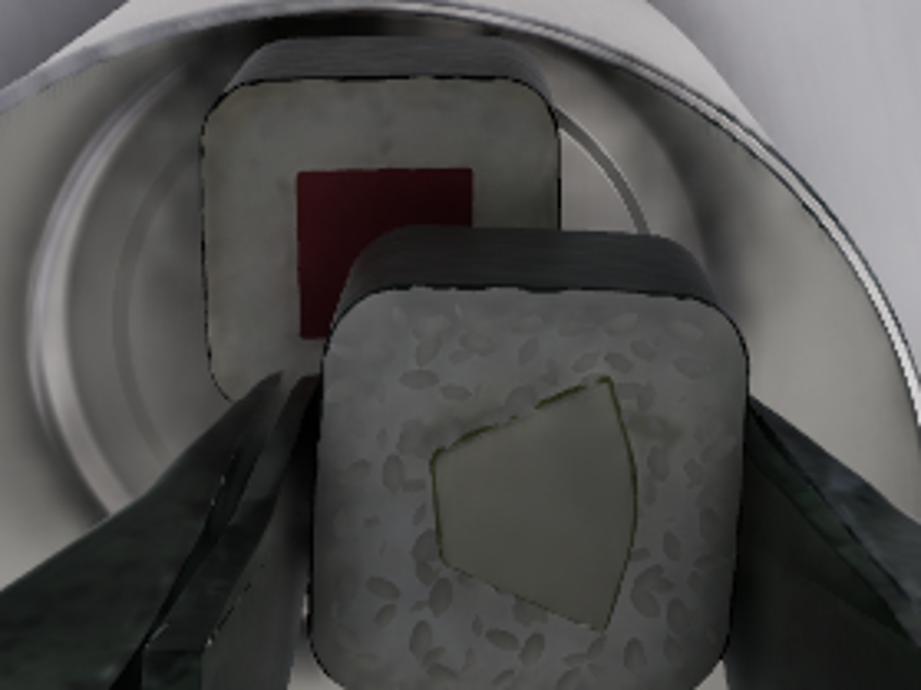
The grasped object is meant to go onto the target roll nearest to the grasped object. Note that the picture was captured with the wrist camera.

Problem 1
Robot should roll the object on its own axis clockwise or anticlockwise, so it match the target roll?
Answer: anticlockwise
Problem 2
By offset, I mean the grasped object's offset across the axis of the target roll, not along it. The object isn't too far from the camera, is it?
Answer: Yes, it is.
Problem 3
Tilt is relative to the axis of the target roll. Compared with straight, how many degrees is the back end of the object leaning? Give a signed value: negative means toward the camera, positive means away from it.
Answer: -5.2°
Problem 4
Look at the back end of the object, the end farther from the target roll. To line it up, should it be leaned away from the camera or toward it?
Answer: Away
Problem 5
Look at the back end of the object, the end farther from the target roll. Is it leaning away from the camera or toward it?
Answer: Toward it
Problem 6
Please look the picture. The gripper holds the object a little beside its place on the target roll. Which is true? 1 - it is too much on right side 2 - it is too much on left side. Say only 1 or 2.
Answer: 1
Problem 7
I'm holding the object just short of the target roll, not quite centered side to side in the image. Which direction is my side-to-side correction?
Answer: Leftward.
